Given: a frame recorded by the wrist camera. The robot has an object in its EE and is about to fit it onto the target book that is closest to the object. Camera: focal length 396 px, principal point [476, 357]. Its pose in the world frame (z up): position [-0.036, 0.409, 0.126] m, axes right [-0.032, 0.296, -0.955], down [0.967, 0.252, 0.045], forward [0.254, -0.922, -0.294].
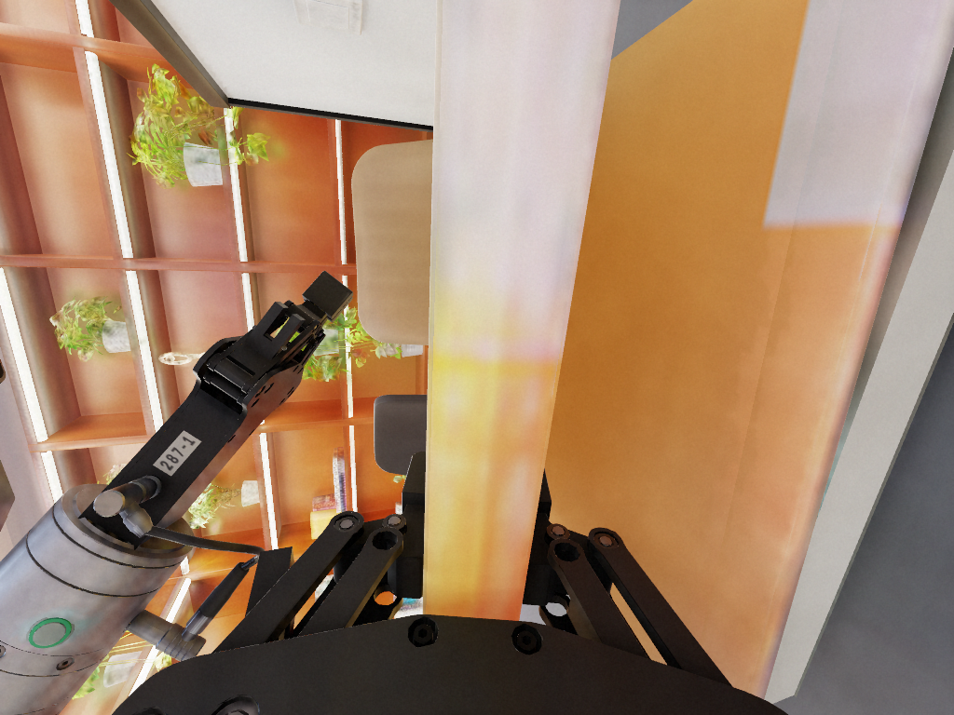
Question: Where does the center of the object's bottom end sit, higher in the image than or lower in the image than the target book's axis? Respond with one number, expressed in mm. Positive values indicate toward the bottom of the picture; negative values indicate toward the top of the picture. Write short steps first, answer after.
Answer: Leading end at [508, 387], target book at [605, 360]
Gap along the axis ≈ 40.6 mm
Pushed straight on, it lands at [604, 380]
Its miss has a component of 19.0 px toward the bottom of the picture
Scale that way ≈ 2.56 px/mm
Offset = 19.0 / 2.56 = 7.4 mm
So: +7.4

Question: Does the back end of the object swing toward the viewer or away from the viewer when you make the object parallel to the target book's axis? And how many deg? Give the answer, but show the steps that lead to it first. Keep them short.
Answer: If it were straight, the object would be seen about 69° from end-on
It's seen about 84° from end-on
Its back end leans 84 - 69 = 15° away from the viewer, so its leading end points toward the viewer
So: Toward, 15°

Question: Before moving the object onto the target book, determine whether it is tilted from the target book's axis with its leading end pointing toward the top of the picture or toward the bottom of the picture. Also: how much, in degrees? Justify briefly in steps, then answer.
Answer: Leading end at [508, 387]
20 mm back along its center line: [452, 383]
If it were straight, that would be at [454, 390]
The difference has a component of 7.3 px toward the top of the picture
At about 2.82 px/mm, that's 7.3 / 2.82 = 2.6 mm
Its back end leans asin(2.6 / 20) = 7° that way, so its leading end points toward the bottom of the picture
So: Down, 7°

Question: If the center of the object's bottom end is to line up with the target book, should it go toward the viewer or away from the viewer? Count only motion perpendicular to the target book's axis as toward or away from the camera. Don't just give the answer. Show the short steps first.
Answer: Leading end at [508, 387], target book at [605, 360]
Gap along the axis ≈ 40.6 mm
Pushed straight on, it lands at [604, 380]
Its miss has a component of 2.7 px away from the viewer
Scale that way ≈ 1.53 px/mm
Offset = 2.7 / 1.53 = 1.8 mm
So: Toward

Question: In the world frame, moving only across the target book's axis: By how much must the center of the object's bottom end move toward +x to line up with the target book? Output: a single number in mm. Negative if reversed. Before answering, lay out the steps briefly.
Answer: Move toward the bottom of the picture ≈ -7.4 mm, along [0.95, 0.32, 0.00]
Move away from the viewer ≈ -1.8 mm, along [0.32, -0.95, 0.00]
x: -7.4 × 0.95 + -1.8 × 0.32 = -7.6 mm
So: -7.6

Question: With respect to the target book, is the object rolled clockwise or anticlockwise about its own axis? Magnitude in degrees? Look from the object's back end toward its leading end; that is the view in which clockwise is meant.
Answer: Clockwise, 8°

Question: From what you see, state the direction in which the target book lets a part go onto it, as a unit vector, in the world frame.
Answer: [0.00, 0.00, -1.00]

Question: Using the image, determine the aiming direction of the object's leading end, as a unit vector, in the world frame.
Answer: [0.04, 0.30, -0.95]

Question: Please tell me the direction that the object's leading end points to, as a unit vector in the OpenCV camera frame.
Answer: [1.00, 0.07, 0.01]

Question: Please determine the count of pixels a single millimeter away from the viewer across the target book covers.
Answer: 1.5

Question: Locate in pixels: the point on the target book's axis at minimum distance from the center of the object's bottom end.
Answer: [508, 366]

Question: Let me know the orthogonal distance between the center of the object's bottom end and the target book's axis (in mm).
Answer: 7.6 mm
